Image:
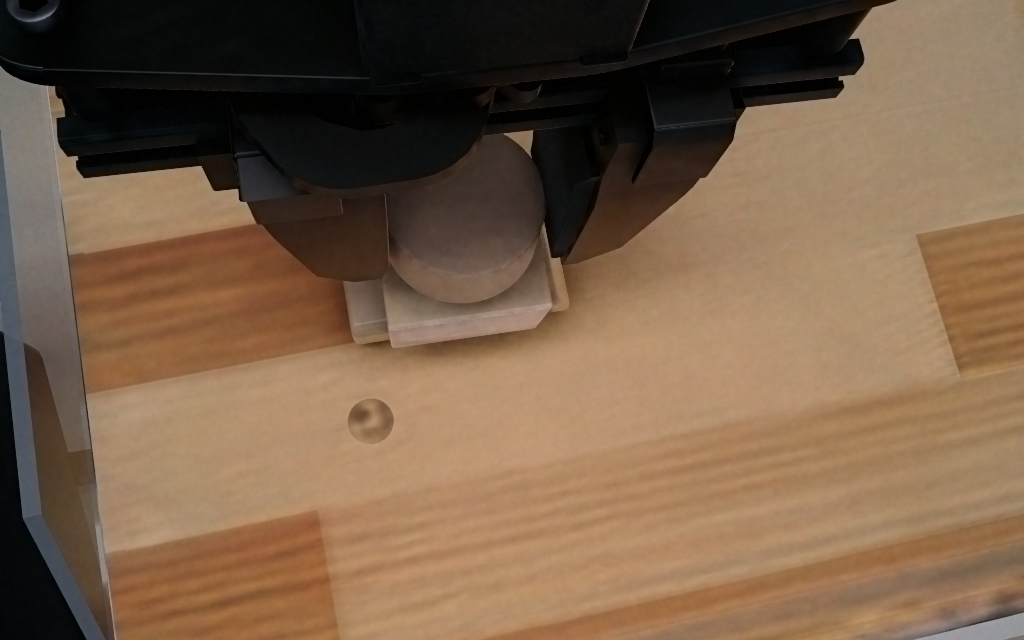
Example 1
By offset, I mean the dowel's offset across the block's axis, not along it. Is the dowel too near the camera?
No
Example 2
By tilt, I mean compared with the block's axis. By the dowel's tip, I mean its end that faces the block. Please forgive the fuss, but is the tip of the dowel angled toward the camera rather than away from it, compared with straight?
Yes
